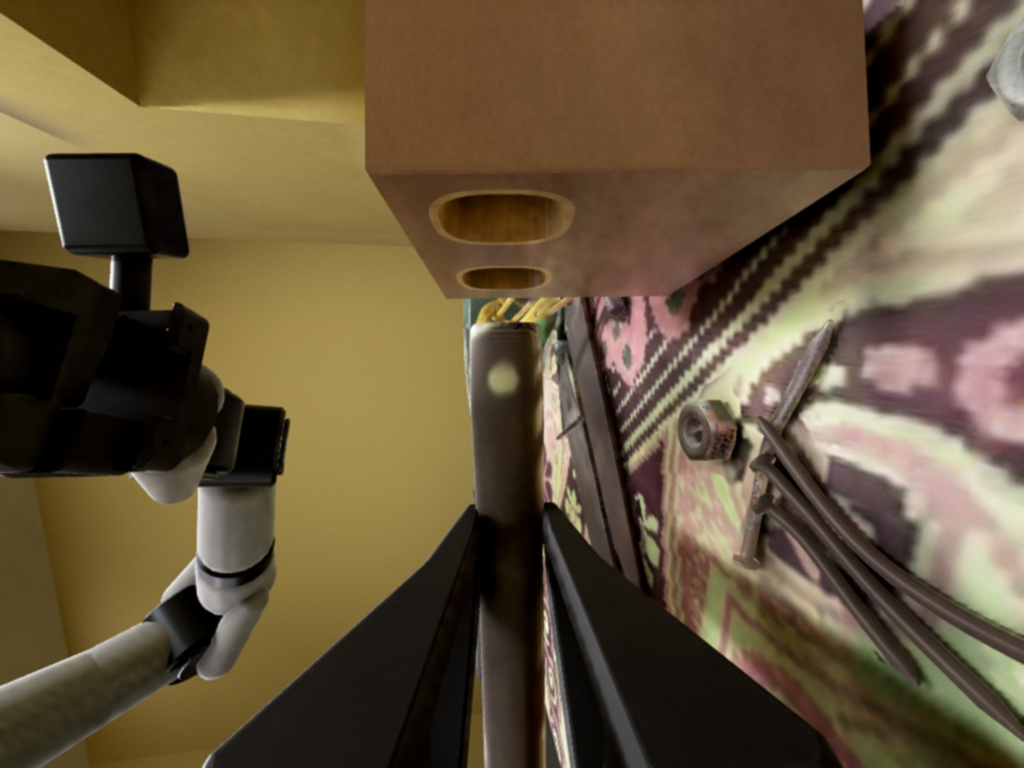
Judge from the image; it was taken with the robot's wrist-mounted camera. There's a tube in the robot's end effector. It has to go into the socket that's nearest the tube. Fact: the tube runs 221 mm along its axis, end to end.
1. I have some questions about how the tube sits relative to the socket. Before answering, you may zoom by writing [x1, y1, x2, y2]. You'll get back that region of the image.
[210, 190, 700, 680]
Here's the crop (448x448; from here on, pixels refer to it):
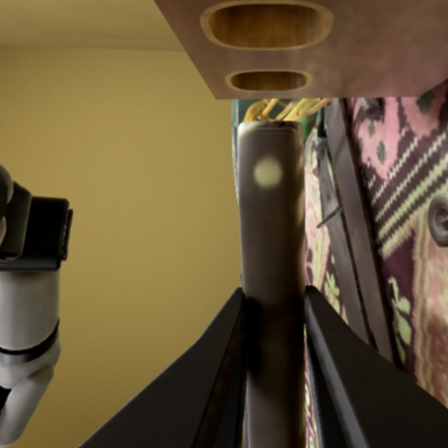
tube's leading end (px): (270, 122)
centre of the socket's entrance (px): (269, 81)
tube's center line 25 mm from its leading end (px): (272, 207)
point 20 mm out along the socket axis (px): (270, 156)
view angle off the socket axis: 73°

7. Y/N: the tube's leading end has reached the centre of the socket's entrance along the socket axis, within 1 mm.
no
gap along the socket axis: 9.3 mm
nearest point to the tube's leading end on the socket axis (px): (269, 116)
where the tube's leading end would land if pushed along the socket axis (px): (269, 90)

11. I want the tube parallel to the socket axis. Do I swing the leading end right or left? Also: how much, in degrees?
1° right

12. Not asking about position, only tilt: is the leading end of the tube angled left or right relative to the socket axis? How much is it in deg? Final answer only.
1° left

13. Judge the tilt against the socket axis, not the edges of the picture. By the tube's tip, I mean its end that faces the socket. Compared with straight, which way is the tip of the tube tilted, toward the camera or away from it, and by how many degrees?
Toward the camera, 7°

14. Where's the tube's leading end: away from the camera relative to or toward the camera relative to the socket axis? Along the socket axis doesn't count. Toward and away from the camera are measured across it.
away

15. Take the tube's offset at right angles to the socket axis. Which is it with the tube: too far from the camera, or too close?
Too far from the camera, 8.1 mm.
